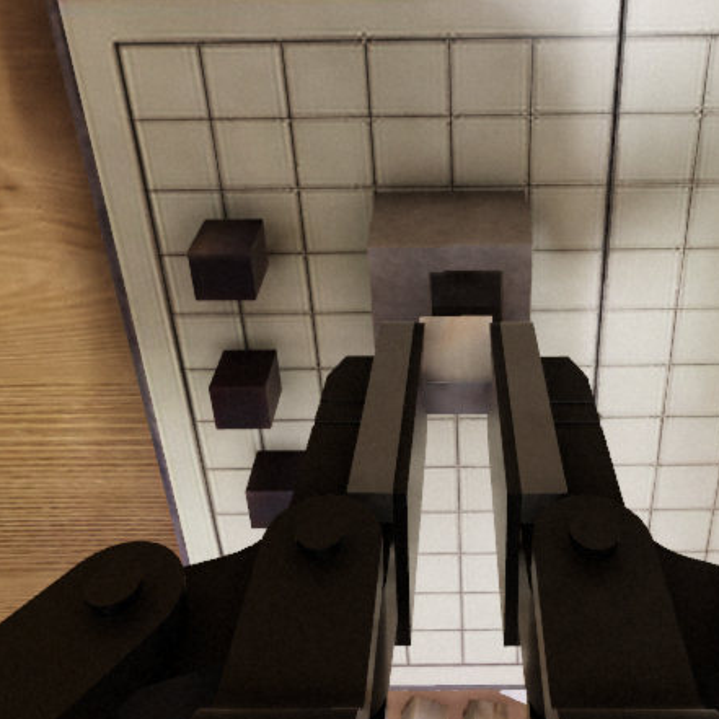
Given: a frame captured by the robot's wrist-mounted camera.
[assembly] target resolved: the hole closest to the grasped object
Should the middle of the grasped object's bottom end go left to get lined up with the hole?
No
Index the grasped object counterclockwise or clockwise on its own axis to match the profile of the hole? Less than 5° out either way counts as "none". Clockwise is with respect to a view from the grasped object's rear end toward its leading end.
none
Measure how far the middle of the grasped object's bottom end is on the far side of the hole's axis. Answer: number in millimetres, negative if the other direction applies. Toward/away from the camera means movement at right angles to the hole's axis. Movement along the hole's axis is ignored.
+0.3
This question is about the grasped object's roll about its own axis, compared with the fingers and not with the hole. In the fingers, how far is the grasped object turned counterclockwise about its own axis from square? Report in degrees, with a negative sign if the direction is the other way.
+1.9
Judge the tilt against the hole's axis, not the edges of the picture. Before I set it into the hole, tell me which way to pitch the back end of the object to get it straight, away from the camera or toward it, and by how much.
Toward the camera by 21.2°
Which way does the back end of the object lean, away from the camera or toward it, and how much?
Away from the camera, 21.2 degrees.
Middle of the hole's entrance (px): (466, 301)
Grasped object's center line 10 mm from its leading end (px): (456, 395)
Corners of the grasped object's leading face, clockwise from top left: (419, 316), (492, 315), (492, 350), (423, 350)
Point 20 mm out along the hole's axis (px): (467, 389)
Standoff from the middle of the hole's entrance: 7.7 mm
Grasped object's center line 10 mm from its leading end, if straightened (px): (457, 379)
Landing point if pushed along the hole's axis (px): (456, 302)
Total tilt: 21.2°
